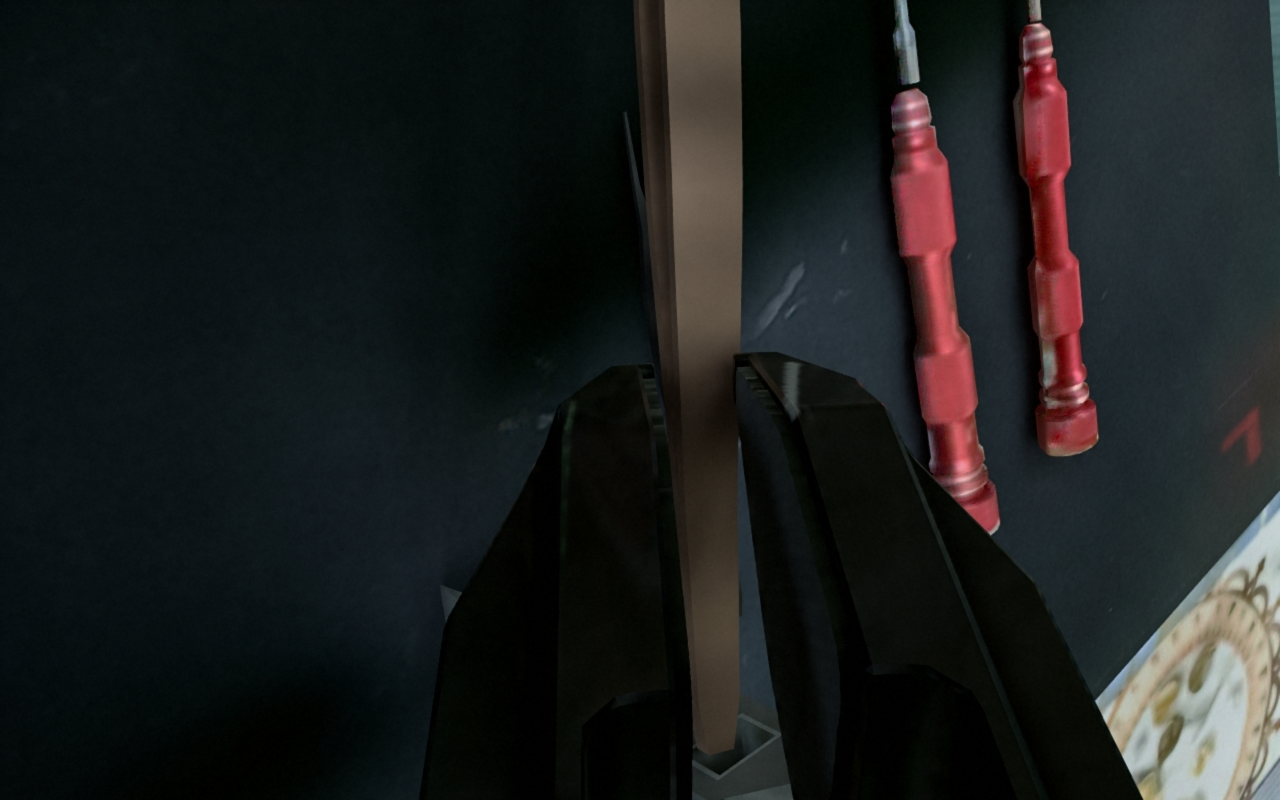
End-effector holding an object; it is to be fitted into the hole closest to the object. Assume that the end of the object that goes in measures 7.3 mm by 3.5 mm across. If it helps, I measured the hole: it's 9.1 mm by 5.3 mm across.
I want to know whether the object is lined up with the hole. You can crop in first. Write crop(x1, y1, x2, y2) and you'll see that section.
crop(570, 380, 990, 800)
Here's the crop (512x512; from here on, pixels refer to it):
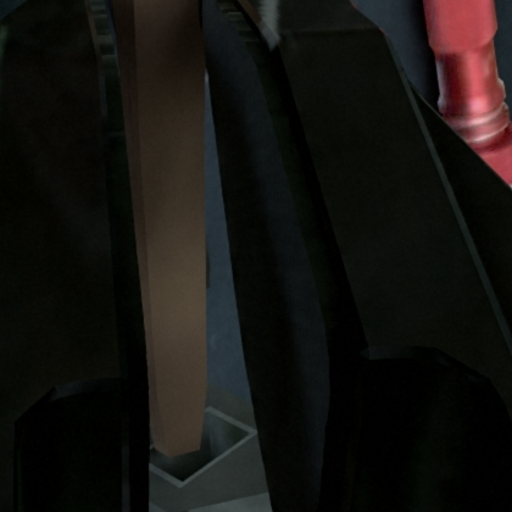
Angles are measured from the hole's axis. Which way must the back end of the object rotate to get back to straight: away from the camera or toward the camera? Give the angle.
Toward the camera, 14°
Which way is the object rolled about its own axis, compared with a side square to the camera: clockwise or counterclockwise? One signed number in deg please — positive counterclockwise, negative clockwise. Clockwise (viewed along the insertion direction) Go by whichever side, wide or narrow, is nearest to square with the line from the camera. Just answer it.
31
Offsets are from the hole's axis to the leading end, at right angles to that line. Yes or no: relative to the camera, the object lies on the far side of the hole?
No
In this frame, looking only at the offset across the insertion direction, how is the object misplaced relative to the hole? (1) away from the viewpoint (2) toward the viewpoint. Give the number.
2
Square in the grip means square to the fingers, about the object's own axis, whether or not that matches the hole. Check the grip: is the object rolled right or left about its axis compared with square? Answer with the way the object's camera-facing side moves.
right
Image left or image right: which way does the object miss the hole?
Image left
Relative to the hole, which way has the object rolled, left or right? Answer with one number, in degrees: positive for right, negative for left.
-13
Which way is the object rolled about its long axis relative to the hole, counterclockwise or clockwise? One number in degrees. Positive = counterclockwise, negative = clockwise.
-13
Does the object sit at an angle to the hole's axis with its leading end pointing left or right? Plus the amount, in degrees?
left, 2°
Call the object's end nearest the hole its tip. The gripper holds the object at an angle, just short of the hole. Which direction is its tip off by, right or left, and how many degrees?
Left, 2 degrees
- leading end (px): x=177, y=449
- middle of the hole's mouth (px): x=195, y=445
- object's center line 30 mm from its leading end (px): x=163, y=114
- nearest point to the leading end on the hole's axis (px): x=194, y=432
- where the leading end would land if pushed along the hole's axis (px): x=178, y=461
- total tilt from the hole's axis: 15°
